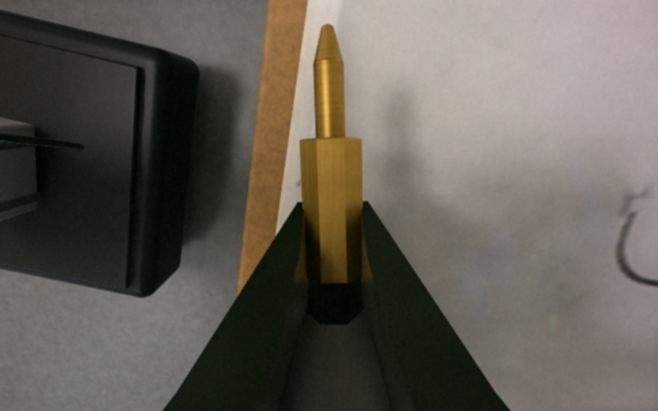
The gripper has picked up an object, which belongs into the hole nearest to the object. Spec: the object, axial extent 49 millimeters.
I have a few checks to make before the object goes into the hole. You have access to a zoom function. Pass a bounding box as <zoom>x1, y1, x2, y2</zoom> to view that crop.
<zoom>210, 60, 530, 380</zoom>
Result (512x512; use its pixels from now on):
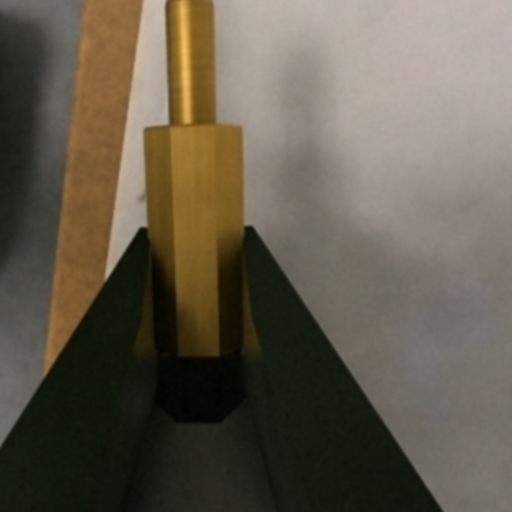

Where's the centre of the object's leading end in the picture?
(199,341)

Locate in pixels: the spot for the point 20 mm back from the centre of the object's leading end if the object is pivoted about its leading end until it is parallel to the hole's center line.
(195,217)

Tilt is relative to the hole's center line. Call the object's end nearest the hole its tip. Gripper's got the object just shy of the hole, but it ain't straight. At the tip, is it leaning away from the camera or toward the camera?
Toward

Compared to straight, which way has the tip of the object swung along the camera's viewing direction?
Toward the camera

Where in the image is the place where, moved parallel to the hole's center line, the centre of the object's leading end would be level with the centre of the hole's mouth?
(199,360)

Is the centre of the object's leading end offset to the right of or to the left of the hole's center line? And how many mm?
right, 0.3 mm

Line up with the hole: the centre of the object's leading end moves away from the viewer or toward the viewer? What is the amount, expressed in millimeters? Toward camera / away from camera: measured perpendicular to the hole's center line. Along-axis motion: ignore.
toward, 2.9 mm

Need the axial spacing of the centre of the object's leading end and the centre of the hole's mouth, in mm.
4.0 mm

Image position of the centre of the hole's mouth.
(198,378)

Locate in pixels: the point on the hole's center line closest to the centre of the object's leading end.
(197,358)

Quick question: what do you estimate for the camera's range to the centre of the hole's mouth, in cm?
7.0 cm

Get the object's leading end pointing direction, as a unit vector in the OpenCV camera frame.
[0.03, 0.99, 0.14]

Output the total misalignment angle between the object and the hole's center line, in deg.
28°
